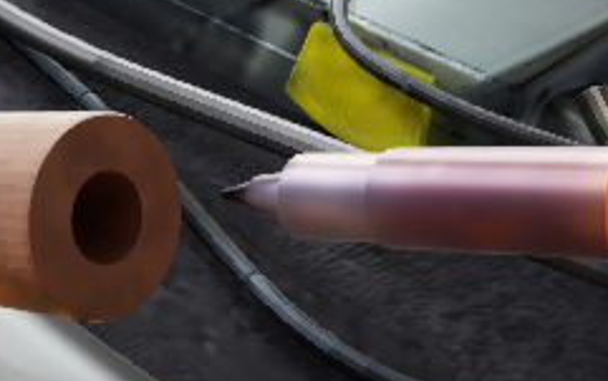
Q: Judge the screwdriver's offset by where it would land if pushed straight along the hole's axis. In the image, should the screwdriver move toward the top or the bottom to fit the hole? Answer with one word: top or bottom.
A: bottom
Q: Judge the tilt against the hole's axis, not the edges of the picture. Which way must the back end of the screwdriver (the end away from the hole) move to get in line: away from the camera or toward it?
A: Toward it
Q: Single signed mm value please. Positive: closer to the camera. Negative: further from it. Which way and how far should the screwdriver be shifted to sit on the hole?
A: -2.0
